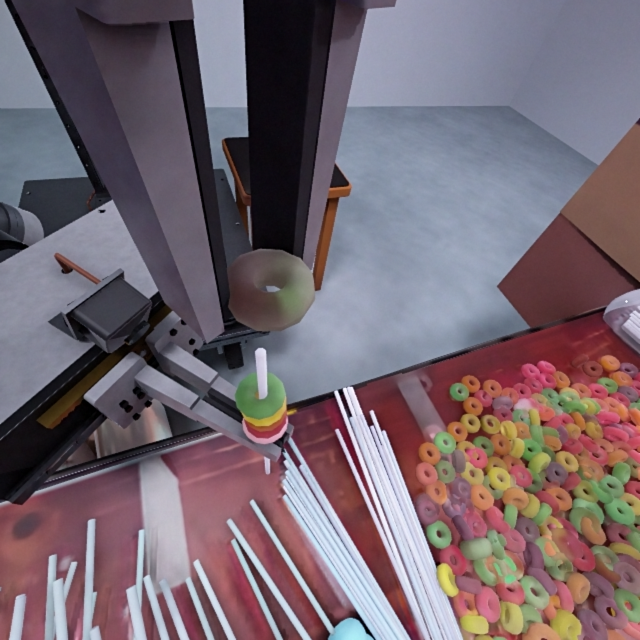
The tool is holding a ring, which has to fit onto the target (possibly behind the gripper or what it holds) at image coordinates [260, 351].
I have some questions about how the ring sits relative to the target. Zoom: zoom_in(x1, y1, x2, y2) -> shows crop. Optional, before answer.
zoom_in(140, 240, 320, 420)
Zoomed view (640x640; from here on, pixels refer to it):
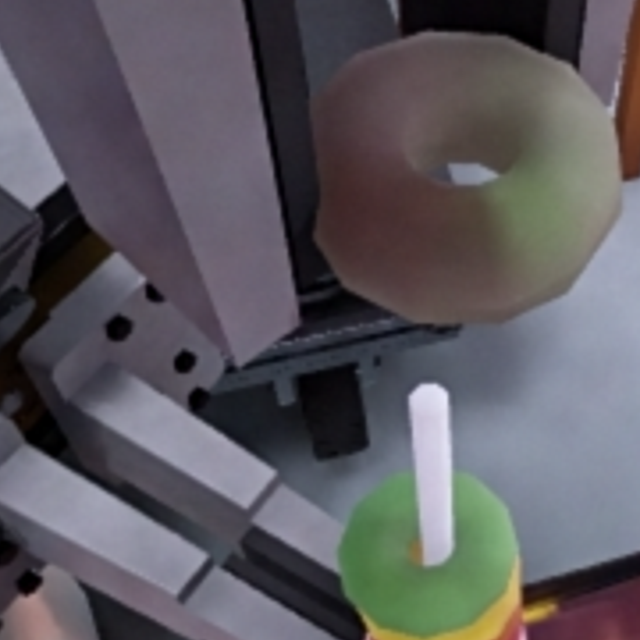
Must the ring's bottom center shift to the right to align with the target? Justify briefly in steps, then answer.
Bottom at [460, 217], target at [429, 398]
Gap along the axis ≈ 29.1 mm
Pushed straight on, it lands at [458, 450]
Its miss has a component of 28.3 px to the right
Scale that way ≈ 12.69 px/mm
Offset = 28.3 / 12.69 = 2.2 mm
Answer: No
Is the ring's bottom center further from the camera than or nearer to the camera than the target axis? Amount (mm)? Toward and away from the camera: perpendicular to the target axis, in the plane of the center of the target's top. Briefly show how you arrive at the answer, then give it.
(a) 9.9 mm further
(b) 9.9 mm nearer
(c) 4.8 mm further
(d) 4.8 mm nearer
Bottom at [460, 217], target at [429, 398]
Gap along the axis ≈ 29.1 mm
Pushed straight on, it lands at [458, 450]
Its miss has a component of 53.2 px nearer to the camera
Scale that way ≈ 11.02 px/mm
Offset = 53.2 / 11.02 = 4.8 mm
Answer: d
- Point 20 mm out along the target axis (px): [424, 247]
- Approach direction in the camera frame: [-0.13, 0.58, 0.80]
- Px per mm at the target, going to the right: 12.5
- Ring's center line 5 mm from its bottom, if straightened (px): [461, 159]
